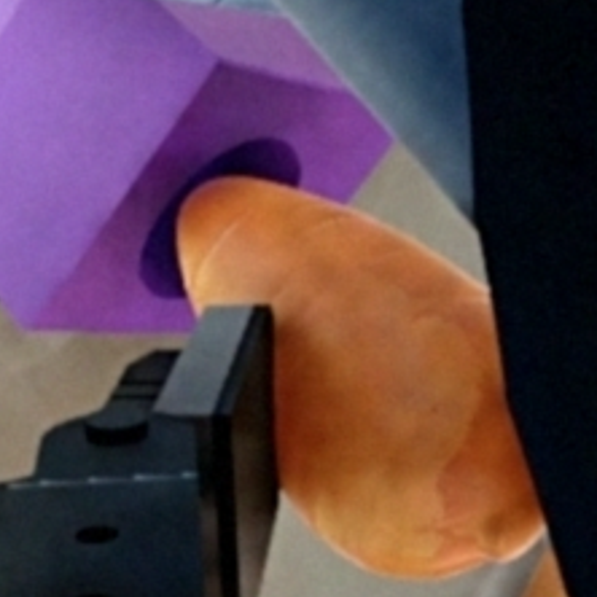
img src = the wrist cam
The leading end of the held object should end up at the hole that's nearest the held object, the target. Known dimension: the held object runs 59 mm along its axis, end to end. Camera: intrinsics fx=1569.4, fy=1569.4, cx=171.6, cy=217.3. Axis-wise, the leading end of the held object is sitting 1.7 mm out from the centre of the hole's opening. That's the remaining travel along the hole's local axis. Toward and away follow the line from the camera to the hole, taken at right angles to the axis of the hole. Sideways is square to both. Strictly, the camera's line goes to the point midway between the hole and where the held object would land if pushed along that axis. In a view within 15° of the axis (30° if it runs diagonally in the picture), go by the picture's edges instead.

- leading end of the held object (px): x=204, y=195
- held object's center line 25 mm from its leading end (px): x=324, y=323
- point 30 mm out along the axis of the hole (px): x=374, y=381
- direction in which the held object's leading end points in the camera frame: [-0.53, -0.59, 0.61]
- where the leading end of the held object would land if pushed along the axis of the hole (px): x=195, y=186
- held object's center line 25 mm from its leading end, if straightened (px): x=335, y=334
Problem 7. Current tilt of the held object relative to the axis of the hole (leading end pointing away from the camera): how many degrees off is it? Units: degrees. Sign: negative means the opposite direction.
8.4
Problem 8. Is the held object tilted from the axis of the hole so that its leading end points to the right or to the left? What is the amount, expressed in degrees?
0.1° right
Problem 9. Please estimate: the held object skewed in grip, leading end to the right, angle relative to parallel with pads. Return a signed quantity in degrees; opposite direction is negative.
-37.3
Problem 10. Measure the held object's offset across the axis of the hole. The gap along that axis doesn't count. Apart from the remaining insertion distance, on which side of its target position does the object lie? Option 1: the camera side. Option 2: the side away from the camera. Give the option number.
1
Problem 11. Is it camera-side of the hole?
Yes.
